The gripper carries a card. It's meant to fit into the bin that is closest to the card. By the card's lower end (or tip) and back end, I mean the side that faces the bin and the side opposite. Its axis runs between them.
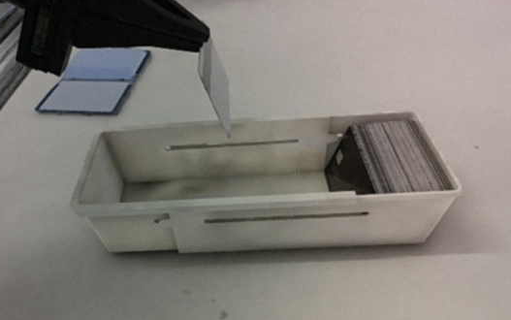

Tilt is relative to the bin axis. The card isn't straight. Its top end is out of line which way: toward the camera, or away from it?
away

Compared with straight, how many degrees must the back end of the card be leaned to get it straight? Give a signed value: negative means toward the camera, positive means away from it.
-1.9°

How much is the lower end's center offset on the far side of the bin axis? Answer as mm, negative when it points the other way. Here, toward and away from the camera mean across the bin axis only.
+16.2

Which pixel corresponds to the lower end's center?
(229, 107)

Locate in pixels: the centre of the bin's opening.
(258, 156)

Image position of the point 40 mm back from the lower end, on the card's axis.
(208, 59)

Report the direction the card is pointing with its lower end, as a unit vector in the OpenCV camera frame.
[0.38, 0.69, 0.62]

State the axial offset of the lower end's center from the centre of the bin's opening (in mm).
35.1 mm

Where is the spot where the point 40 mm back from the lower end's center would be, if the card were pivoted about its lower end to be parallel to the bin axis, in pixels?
(225, 57)

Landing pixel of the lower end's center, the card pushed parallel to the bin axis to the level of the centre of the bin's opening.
(231, 144)
